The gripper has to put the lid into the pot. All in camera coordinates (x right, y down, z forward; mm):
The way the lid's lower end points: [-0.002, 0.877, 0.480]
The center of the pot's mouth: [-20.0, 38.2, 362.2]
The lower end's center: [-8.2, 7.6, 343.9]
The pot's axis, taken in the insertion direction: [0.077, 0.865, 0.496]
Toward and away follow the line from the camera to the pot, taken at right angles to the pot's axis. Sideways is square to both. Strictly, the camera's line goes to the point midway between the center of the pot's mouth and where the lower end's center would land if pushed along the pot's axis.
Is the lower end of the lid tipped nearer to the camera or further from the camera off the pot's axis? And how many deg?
Nearer, 1°
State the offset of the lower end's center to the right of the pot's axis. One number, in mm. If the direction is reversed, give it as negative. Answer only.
+14
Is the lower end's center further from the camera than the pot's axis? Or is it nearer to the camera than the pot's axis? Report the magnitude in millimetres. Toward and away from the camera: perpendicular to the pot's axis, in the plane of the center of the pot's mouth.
Nearer, 2 mm
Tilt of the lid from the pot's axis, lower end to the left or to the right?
Left
